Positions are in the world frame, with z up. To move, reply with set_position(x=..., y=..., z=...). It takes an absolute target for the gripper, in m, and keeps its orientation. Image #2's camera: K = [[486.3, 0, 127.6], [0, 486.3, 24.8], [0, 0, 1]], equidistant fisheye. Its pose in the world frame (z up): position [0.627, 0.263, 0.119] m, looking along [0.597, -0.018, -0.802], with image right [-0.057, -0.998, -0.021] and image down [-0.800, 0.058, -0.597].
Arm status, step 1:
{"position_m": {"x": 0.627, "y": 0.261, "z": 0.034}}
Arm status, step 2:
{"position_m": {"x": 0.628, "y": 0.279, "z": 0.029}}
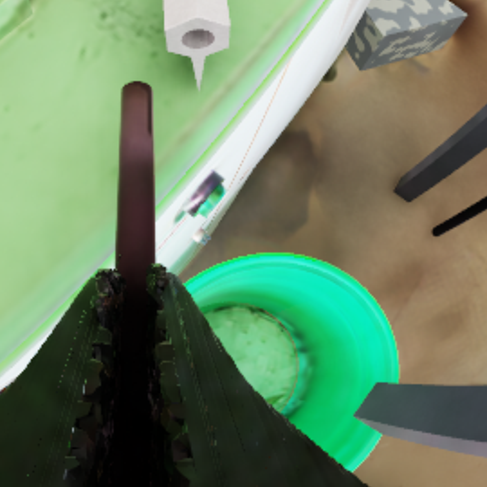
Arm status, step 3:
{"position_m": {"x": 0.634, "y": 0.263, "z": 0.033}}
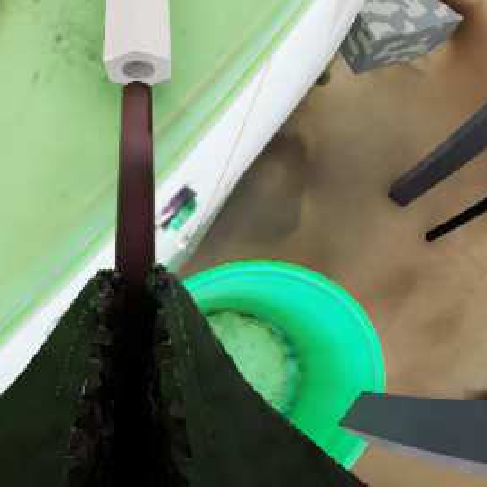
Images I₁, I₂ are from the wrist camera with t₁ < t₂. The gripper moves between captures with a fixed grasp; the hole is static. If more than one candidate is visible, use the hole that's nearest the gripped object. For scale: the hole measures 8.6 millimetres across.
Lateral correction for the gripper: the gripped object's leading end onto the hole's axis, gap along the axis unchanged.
set_position(x=0.634, y=0.263, z=0.031)
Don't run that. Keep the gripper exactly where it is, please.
set_position(x=0.634, y=0.263, z=0.033)
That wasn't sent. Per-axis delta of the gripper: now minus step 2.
{"x": 0.006, "y": -0.016, "z": 0.004}
